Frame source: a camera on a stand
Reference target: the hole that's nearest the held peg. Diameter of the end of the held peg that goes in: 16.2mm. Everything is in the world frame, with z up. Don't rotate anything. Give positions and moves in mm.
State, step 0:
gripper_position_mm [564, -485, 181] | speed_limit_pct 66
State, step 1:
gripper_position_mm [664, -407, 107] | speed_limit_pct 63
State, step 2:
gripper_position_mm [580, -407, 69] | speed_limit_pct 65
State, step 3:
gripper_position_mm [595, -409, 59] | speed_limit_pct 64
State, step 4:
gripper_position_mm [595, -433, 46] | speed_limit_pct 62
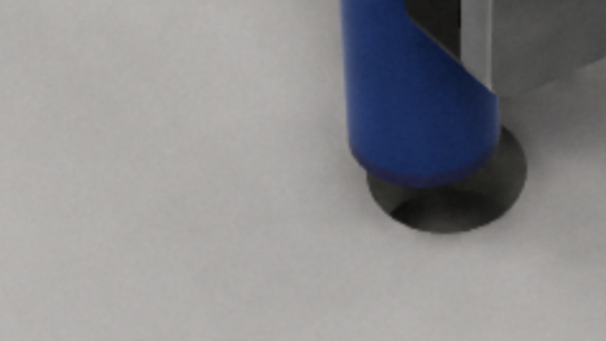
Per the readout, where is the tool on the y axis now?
-433 mm

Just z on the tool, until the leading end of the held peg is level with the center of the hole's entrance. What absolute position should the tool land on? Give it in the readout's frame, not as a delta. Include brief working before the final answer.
Now at [595, -433, 46]
Move by [0, 0, -3]
x: 595 + 0 = 595
y: -433 + 0 = -433
z: 46 - 3 = 43
=> [595, -433, 43]

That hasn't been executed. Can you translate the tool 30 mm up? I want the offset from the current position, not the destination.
[0, 0, 30]
